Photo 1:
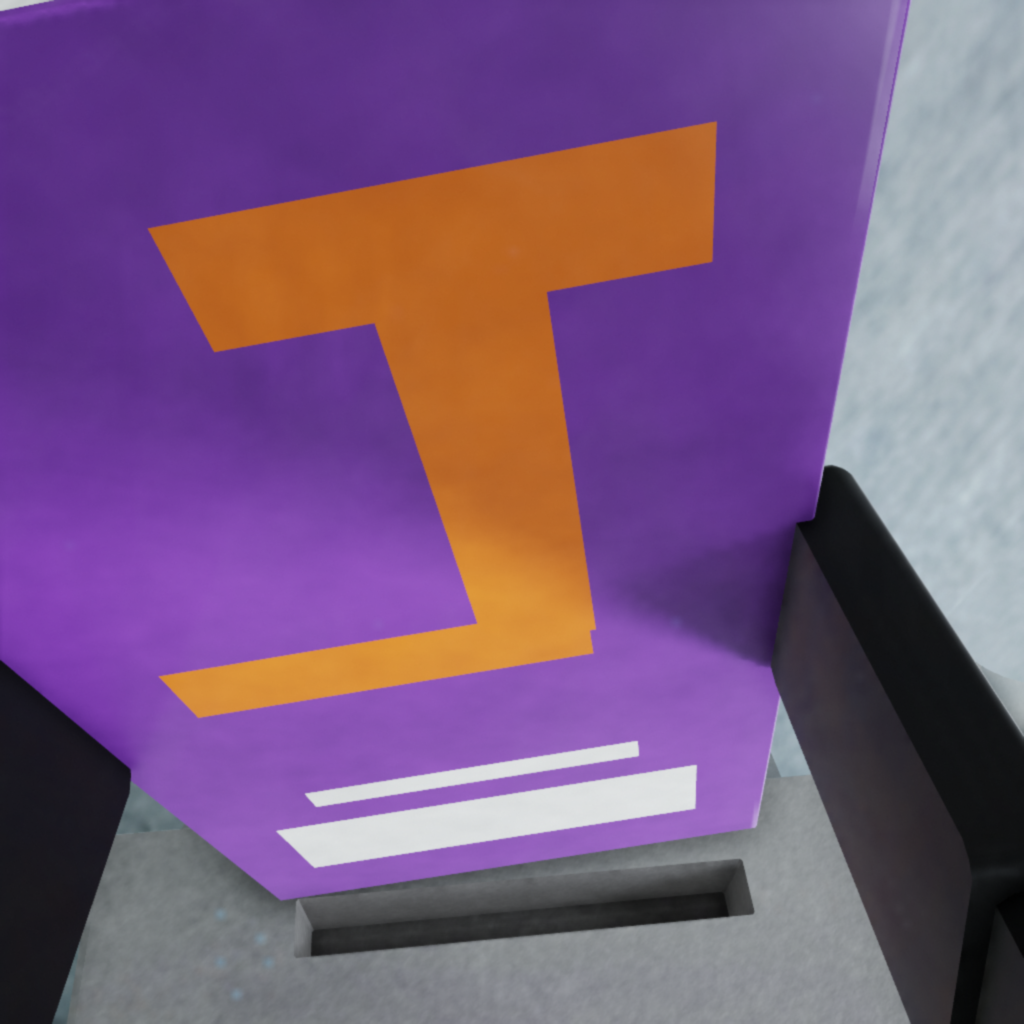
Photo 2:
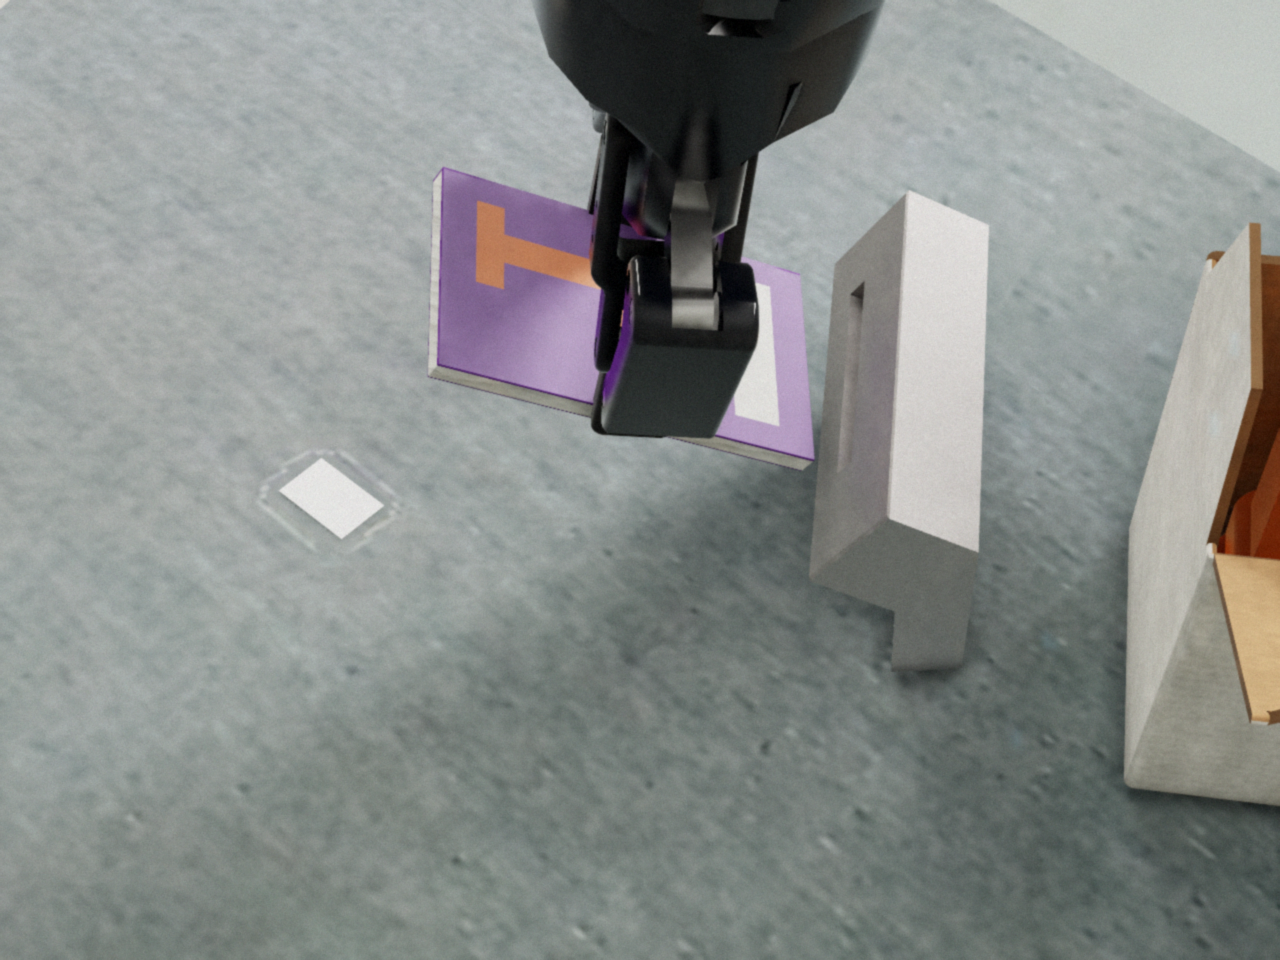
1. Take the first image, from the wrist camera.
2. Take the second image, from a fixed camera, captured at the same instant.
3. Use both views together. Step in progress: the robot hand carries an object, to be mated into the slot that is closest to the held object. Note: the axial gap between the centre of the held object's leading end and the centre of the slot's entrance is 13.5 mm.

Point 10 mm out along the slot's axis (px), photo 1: [526, 882]
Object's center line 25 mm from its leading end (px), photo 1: [481, 767]
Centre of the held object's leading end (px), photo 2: [801, 370]
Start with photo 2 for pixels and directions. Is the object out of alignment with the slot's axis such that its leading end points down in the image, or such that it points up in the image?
Up
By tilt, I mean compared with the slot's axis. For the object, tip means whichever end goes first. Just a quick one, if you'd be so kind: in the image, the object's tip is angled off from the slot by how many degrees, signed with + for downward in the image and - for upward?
-5.5°
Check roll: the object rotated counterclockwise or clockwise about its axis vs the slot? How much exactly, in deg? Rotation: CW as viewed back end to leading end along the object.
0.7° counterclockwise
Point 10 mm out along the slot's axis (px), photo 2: [820, 362]
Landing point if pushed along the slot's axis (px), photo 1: [511, 872]
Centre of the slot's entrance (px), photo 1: [525, 906]
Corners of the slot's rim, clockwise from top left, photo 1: [296, 899], [742, 858], [755, 914], [293, 958]
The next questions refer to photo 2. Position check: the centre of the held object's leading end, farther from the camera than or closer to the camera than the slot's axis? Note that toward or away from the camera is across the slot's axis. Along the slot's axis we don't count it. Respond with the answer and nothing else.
Farther
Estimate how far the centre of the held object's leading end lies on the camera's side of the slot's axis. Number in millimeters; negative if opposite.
-3
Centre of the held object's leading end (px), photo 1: [512, 837]
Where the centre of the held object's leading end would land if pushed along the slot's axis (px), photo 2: [842, 386]
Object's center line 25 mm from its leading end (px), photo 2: [724, 349]
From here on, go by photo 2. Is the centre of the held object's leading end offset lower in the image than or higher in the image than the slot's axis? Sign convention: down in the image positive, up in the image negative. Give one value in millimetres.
4
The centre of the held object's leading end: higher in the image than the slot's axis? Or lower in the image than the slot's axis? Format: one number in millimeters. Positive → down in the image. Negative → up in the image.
4
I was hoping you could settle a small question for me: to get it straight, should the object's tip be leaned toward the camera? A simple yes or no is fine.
Yes
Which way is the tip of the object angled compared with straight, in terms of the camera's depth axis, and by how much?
Away from the camera, 7.2°
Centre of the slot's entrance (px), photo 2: [851, 374]
